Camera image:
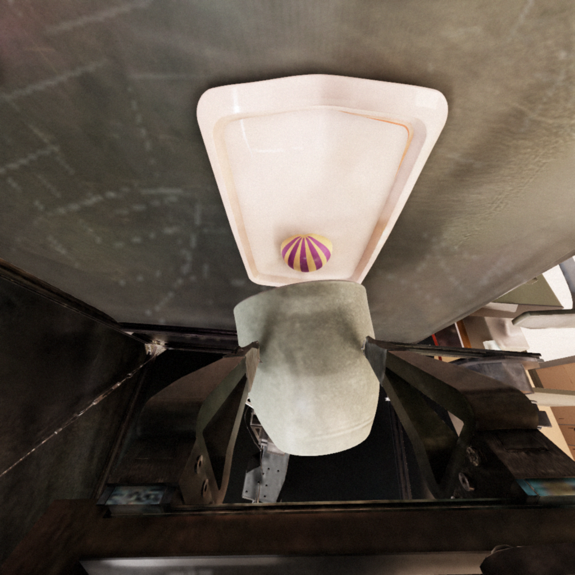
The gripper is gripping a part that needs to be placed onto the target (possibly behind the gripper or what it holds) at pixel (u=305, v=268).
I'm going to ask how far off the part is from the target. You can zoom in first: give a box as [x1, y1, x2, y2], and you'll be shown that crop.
[210, 210, 400, 400]
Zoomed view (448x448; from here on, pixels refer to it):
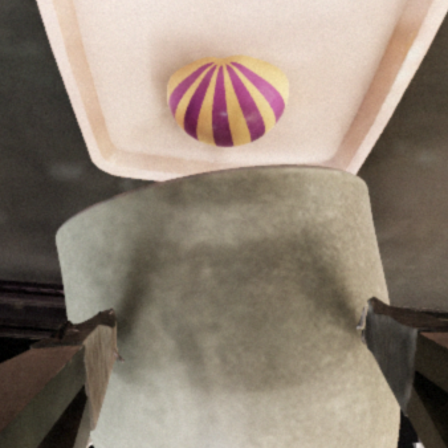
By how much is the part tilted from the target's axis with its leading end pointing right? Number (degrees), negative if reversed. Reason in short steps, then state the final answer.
Leading end at [212, 219]
50 mm back along its center line: [233, 345]
If it were straight, that would be at [204, 343]
The difference has a component of 29.5 px right
At about 2.7 px/mm, that's 29.5 / 2.7 = 10.9 mm
Its back end leans asin(10.9 / 50) = 13° that way, so its leading end points left
Answer: -13
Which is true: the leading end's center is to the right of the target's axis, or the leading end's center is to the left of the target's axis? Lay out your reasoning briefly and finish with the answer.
Leading end at [212, 219], target at [225, 138]
Gap along the axis ≈ 38.7 mm
Pushed straight on, it lands at [217, 141]
Its miss has a component of 8.0 px left
Scale that way ≈ 2.24 px/mm
Offset = 8.0 / 2.24 = 3.6 mm
Answer: left
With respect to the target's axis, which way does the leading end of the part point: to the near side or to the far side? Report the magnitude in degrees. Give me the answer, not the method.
12 degrees to the near side
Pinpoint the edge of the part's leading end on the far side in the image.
[206, 249]
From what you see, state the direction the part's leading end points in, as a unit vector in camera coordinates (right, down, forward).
[-0.14, -0.94, 0.32]
